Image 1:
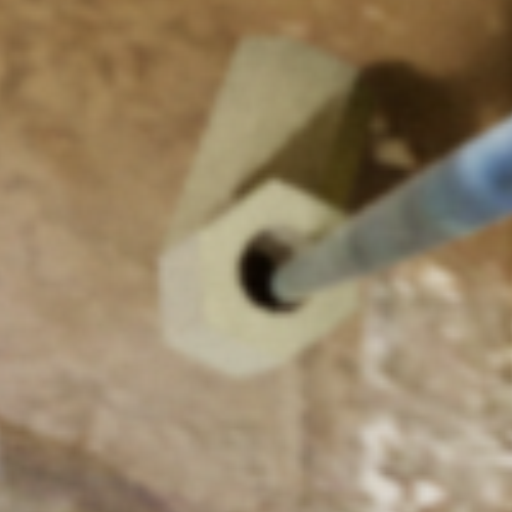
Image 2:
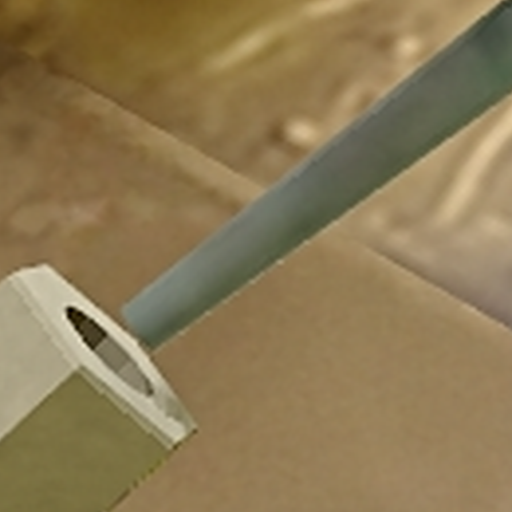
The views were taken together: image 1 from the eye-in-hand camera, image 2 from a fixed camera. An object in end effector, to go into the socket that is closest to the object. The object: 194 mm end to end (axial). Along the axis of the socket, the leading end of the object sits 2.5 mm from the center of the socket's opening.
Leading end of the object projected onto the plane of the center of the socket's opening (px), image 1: x=285, y=285
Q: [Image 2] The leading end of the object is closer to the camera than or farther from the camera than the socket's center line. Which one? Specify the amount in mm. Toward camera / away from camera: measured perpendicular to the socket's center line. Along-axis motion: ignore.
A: 1.6 mm closer
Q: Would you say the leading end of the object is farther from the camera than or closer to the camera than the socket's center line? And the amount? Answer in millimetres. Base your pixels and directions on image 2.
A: 1.6 mm closer
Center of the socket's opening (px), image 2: x=109, y=351
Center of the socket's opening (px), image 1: x=280, y=269
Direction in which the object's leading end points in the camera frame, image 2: [-0.79, 0.61, -0.03]
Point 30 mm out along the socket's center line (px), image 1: x=336, y=240
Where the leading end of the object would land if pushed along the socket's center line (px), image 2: x=109, y=357
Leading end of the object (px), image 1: x=289, y=283
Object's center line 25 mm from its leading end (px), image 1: x=360, y=247
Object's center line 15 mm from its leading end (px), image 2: x=323, y=186
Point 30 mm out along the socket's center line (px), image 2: x=450, y=35
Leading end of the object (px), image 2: x=137, y=330
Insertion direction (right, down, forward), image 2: [-0.73, 0.68, 0.01]
